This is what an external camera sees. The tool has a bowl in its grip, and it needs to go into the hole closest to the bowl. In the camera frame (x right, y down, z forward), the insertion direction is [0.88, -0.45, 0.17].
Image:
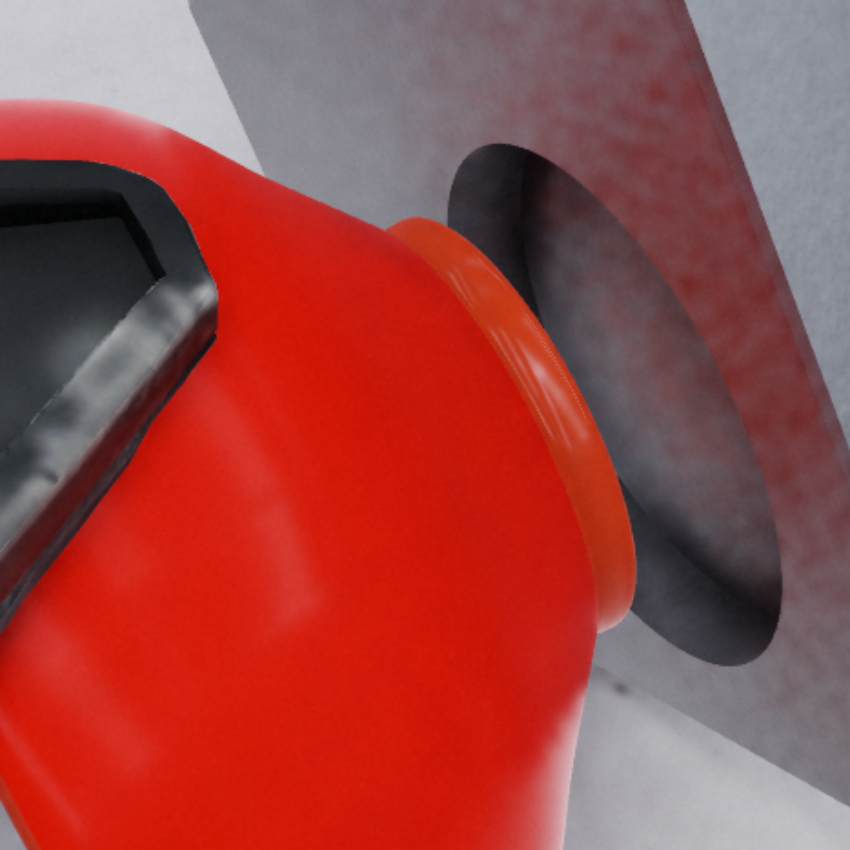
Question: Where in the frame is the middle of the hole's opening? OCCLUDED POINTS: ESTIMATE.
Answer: (593, 413)
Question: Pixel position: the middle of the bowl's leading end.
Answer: (507, 422)
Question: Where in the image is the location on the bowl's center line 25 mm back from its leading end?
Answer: (307, 527)
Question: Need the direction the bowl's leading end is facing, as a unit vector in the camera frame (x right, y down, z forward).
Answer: [0.87, -0.45, 0.18]
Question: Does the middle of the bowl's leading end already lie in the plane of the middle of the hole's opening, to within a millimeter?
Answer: no
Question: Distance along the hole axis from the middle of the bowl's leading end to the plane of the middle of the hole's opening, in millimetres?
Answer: 8.4 mm
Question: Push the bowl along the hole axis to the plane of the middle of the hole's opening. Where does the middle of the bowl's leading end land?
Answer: (572, 389)
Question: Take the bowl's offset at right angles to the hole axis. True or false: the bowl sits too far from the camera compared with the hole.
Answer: True
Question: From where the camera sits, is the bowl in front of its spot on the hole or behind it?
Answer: behind
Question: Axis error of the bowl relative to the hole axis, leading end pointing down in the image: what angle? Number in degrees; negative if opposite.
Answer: -0.2
